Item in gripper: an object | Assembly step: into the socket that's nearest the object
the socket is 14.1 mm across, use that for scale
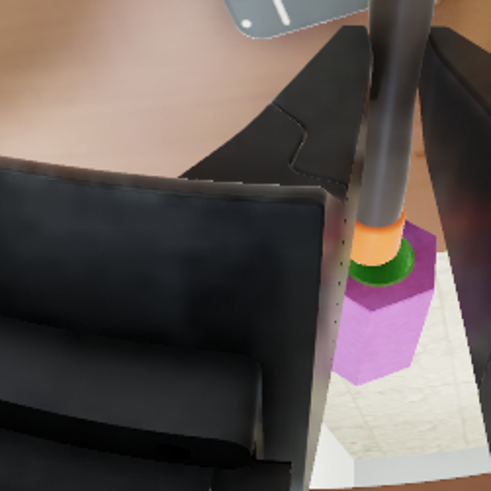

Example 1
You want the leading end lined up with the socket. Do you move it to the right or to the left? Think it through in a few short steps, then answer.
Leading end at (370, 246), socket at (378, 257)
Gap along the axis ≈ 6.8 mm
Pushed straight in, it lands at (367, 264)
Its miss has a component of 9.1 px to the left
Scale that way ≈ 4.73 px/mm
Offset = 9.1 / 4.73 = 1.9 mm
Answer: right
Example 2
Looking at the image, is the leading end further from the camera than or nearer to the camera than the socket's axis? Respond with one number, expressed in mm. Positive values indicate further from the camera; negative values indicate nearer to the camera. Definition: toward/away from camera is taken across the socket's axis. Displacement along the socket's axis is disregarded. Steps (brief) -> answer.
Leading end at (370, 246), socket at (378, 257)
Gap along the axis ≈ 6.8 mm
Pushed straight in, it lands at (367, 264)
Its miss has a component of 8.4 px nearer to the camera
Scale that way ≈ 3.75 px/mm
Offset = 8.4 / 3.75 = 2.2 mm
Answer: -2.2
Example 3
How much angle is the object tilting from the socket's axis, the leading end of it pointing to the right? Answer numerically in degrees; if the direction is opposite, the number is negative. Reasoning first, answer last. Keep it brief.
Leading end at (370, 246)
50 mm back along its center line: (396, 54)
If it were straight, that would be at (394, 59)
The difference has a component of 0.9 px to the right
At about 6.38 px/mm, that's 0.9 / 6.38 = 0.1 mm
Its tail end leans asin(0.1 / 50) = 0° that way
Answer: 0
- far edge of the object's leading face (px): (374, 225)
